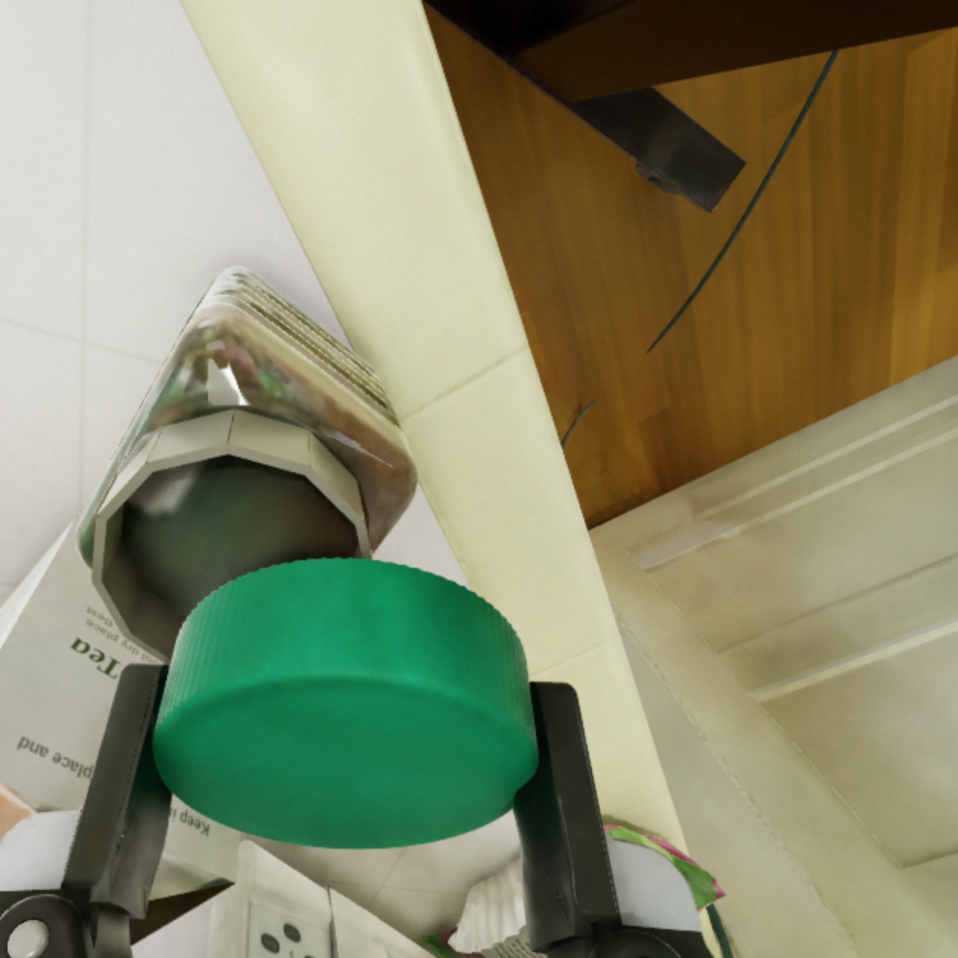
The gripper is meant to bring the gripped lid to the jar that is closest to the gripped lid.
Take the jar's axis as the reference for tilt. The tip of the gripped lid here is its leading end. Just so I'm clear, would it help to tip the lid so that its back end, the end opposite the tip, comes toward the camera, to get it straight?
Yes
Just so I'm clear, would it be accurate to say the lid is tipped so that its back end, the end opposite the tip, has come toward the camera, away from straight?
No
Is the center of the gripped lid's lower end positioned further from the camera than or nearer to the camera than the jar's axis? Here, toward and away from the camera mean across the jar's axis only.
further
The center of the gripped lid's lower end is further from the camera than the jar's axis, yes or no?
yes
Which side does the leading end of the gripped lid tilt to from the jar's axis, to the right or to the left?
right
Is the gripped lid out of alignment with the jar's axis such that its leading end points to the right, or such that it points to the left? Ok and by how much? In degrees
right, 6°
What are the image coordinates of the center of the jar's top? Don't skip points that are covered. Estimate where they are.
(236, 581)
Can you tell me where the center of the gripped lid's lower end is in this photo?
(348, 681)
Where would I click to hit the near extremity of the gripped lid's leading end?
(361, 556)
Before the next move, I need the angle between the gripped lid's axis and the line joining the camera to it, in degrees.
55°
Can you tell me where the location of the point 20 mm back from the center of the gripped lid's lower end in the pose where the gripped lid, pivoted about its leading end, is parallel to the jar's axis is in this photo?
(356, 763)
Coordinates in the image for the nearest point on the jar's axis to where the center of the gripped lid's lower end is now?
(228, 648)
